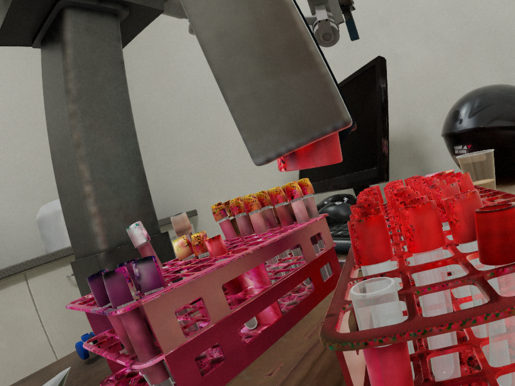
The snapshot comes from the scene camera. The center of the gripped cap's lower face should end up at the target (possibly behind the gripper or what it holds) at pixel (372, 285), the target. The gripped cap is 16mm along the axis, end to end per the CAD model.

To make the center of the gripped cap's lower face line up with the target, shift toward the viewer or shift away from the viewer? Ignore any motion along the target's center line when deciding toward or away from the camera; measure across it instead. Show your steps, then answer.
Leading end at (310, 166), target at (372, 285)
Gap along the axis ≈ 30.9 mm
Pushed straight on, it lands at (343, 295)
Its miss has a component of 2.7 px toward the viewer
Scale that way ≈ 1.41 px/mm
Offset = 2.7 / 1.41 = 1.9 mm
=> Away

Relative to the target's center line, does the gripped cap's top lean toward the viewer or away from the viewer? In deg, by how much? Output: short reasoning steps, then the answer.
If it were straight, the gripped cap would be seen about 93° from end-on
It's seen about 87° from end-on
Its top leans 93 - 87 = 6° toward the viewer, so its leading end points away from the viewer
=> 6° toward

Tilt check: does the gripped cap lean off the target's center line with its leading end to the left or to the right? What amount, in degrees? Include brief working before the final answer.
Leading end at (310, 166)
10 mm back along its center line: (303, 122)
If it were straight, that would be at (299, 123)
The difference has a component of 4.5 px to the right
At about 4.49 px/mm, that's 4.5 / 4.49 = 1.0 mm
Its top leans asin(1.0 / 10) = 6° that way, so its leading end points to the left
=> 6° left
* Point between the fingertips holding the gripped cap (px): (313, 140)
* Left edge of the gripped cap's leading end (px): (278, 171)
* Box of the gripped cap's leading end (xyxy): [278, 161, 342, 172]
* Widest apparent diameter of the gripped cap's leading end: 65 px
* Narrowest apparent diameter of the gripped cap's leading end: 4 px
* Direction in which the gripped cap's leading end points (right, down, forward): [0.17, 0.96, 0.23]
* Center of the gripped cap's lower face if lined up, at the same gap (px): (341, 158)
